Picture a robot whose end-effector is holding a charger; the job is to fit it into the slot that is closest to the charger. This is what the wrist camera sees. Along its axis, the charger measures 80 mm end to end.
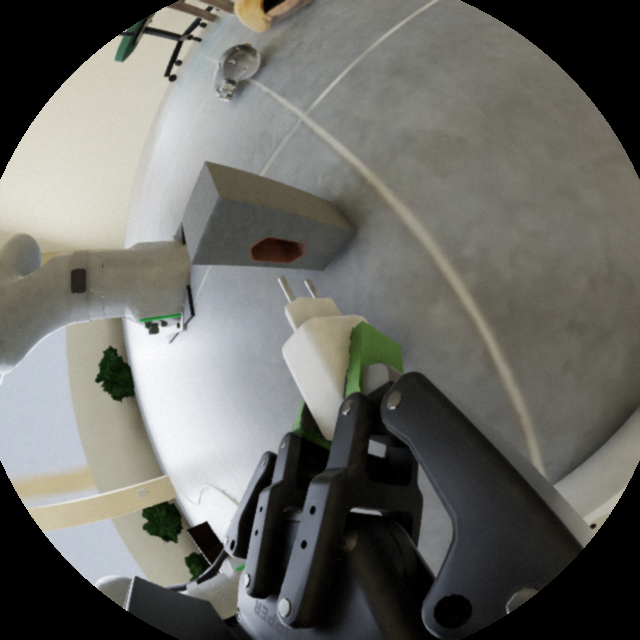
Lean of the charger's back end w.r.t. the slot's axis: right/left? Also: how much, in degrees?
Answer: 0 degrees
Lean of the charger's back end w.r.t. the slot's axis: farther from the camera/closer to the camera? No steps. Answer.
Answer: closer
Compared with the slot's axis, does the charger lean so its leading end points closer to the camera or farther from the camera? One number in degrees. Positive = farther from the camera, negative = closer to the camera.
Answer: +4
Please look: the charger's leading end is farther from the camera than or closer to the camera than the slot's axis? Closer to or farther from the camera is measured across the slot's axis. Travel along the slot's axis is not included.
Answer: farther
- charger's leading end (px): (295, 279)
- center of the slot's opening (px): (279, 251)
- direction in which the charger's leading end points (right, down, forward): [-0.46, -0.81, 0.37]
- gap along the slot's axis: 11.5 mm
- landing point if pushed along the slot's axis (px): (286, 264)
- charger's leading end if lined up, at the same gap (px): (288, 267)
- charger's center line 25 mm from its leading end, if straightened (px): (317, 318)
